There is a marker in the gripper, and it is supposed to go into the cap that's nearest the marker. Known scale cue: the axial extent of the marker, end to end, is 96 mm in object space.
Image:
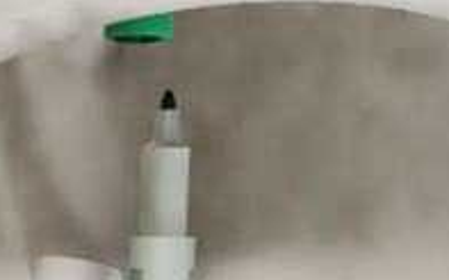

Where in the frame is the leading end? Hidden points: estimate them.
[168, 89]
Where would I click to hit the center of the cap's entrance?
[137, 38]
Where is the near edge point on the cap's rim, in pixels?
[137, 35]
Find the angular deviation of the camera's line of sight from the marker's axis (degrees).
85°
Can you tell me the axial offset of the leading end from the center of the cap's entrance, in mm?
7.4 mm
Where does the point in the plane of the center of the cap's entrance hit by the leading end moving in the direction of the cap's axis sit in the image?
[171, 37]
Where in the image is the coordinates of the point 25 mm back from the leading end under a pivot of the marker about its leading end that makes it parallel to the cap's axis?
[158, 258]
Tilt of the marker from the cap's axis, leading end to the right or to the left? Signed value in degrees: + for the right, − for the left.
-1
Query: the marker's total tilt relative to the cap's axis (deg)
1°
